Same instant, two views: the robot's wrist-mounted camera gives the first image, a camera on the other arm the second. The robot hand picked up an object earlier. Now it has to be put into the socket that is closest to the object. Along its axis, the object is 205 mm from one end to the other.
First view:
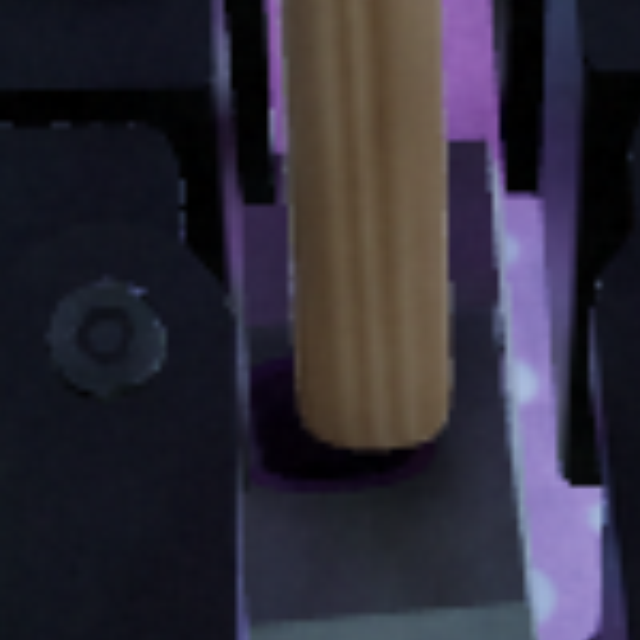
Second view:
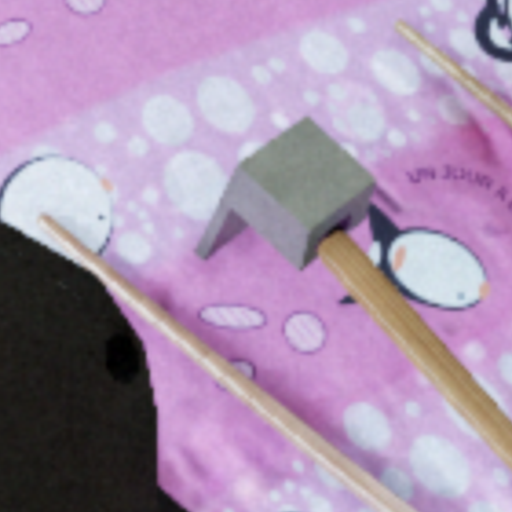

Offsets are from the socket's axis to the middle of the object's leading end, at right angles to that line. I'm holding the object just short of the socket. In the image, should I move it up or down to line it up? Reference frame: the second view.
up
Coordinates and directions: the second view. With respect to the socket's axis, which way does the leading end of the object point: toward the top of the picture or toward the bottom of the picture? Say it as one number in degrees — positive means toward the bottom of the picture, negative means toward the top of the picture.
-5.9
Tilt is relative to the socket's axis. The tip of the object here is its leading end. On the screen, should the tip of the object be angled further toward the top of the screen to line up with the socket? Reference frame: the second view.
No
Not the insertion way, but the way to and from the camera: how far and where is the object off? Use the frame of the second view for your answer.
1.7 mm too close to the camera
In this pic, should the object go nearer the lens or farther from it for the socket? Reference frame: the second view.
Farther
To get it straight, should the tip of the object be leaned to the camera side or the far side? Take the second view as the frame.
Lean it 2.6° to the far side.
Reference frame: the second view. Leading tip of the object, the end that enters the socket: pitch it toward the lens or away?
Away
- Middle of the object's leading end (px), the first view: x=374, y=418
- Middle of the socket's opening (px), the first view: x=332, y=420
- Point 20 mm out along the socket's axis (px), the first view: x=304, y=264
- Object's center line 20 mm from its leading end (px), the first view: x=368, y=234
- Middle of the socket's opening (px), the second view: x=334, y=233
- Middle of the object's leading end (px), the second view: x=328, y=239
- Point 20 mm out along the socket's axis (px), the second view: x=381, y=277
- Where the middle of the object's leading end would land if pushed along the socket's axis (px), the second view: x=326, y=238
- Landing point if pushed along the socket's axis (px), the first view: x=374, y=421
